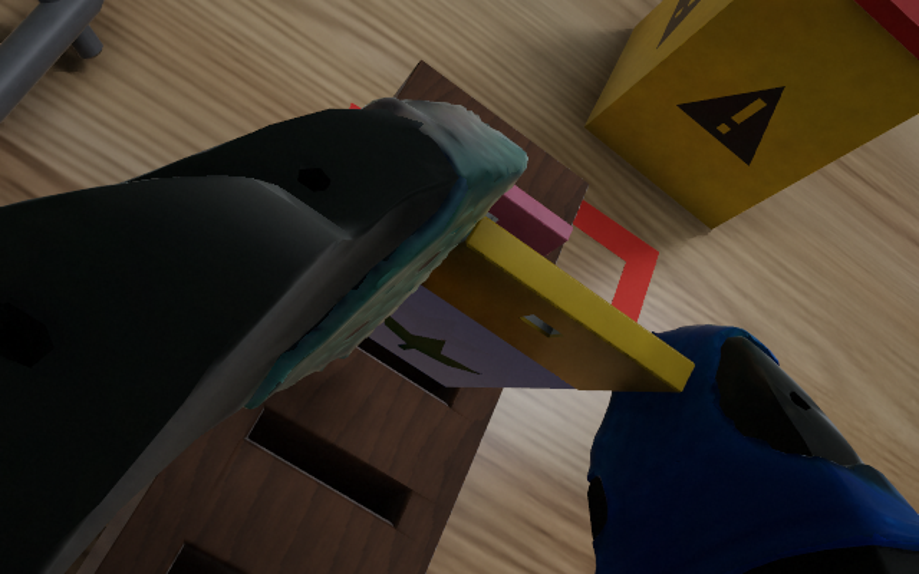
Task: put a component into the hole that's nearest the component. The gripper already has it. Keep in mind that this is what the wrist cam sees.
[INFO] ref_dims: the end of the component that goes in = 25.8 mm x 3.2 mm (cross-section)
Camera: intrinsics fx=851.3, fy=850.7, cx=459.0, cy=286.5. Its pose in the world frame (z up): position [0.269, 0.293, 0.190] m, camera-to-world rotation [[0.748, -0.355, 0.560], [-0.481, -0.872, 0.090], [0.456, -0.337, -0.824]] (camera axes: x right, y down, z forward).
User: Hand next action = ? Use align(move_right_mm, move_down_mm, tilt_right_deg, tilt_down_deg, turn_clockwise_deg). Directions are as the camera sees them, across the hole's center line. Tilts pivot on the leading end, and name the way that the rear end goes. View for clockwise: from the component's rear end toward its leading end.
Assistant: align(0.7, 0.7, 8, -15, 0)
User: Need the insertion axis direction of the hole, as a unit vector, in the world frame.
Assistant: [0.00, 0.00, -1.00]
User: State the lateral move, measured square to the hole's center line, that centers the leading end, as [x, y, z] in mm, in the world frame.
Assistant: [0.2, -0.9, 0.0]
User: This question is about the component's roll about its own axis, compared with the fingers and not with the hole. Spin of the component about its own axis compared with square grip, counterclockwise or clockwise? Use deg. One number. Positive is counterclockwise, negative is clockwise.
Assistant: 0
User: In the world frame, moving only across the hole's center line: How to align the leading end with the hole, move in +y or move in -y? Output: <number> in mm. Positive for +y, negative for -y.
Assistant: -0.9
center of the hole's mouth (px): [391, 348]
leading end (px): [391, 341]
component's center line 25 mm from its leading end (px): [431, 334]
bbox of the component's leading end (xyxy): [325, 294, 454, 387]
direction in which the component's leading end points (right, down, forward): [-0.31, 0.10, 0.94]
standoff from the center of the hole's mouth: 1.8 mm
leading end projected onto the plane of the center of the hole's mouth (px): [387, 344]
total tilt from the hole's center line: 17 degrees
